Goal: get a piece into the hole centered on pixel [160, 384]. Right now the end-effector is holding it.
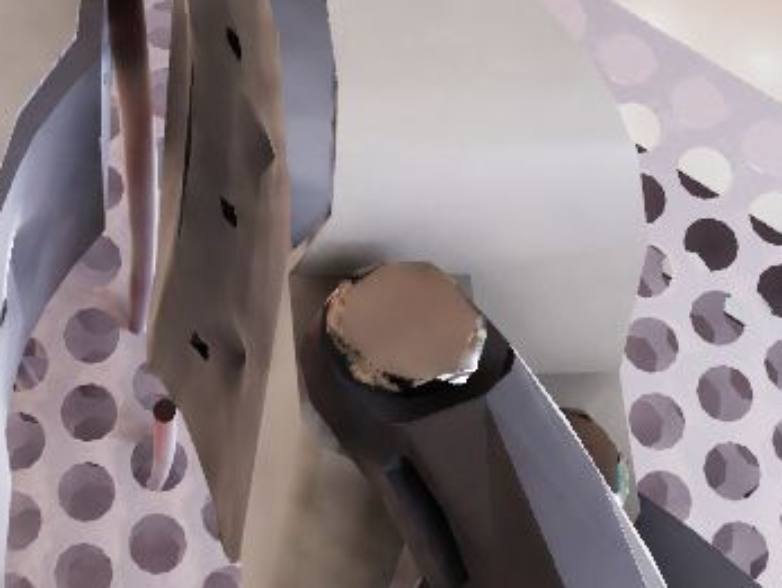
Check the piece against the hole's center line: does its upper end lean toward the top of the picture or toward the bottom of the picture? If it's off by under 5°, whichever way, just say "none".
none
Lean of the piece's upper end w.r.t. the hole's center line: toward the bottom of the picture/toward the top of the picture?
Up
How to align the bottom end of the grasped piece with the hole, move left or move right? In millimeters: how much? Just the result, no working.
3.3 mm right
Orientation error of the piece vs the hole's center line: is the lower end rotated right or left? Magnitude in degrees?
1° right
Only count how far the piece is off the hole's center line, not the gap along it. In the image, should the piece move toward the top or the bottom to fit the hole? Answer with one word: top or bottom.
bottom
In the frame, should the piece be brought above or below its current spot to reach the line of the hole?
Below
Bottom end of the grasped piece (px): (137, 325)
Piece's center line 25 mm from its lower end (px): (134, 280)
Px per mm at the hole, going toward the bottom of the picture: 7.1
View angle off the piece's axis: 13°
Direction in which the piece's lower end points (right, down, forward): [0.01, 0.36, 0.93]
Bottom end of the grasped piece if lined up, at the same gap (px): (160, 383)
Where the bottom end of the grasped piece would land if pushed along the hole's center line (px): (137, 326)
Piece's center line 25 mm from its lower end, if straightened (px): (137, 291)
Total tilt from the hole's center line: 3°
